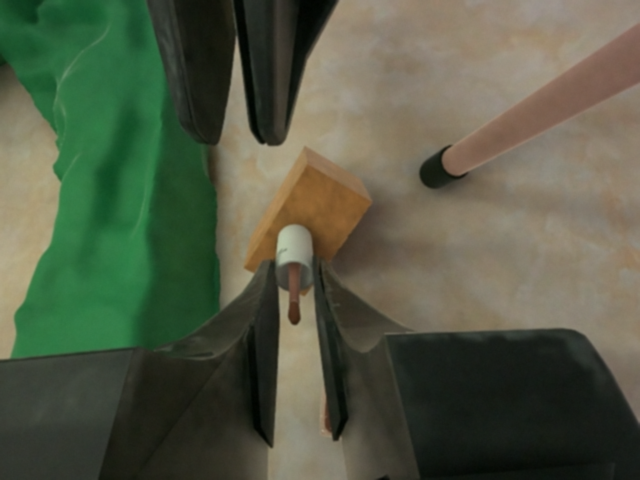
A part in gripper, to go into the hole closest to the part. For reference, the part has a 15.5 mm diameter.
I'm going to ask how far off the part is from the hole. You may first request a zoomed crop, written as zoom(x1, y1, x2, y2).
zoom(210, 170, 350, 310)
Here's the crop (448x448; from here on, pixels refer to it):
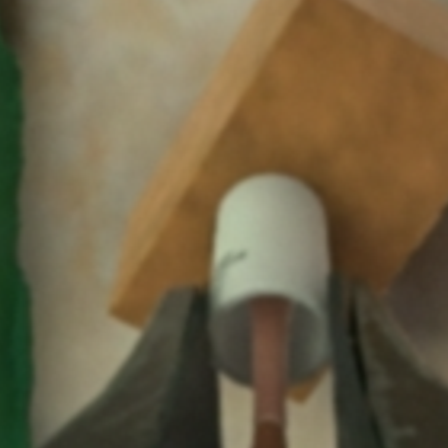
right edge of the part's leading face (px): (324, 220)
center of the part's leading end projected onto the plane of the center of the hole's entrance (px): (271, 213)
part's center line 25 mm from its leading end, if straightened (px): (272, 311)
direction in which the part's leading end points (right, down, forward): [-0.06, -0.47, 0.88]
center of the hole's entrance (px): (268, 240)
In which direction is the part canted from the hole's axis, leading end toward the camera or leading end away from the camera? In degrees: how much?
1 deg toward
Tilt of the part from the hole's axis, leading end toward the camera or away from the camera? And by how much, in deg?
1 deg toward
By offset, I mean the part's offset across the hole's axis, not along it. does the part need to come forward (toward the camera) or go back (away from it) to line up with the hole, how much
back, 4.6 mm
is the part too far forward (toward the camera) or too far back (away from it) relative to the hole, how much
too far forward, 4.6 mm
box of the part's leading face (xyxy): [217, 172, 324, 266]
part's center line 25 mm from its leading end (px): (270, 313)
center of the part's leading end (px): (271, 220)
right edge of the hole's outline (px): (327, 239)
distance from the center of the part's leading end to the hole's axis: 4.6 mm
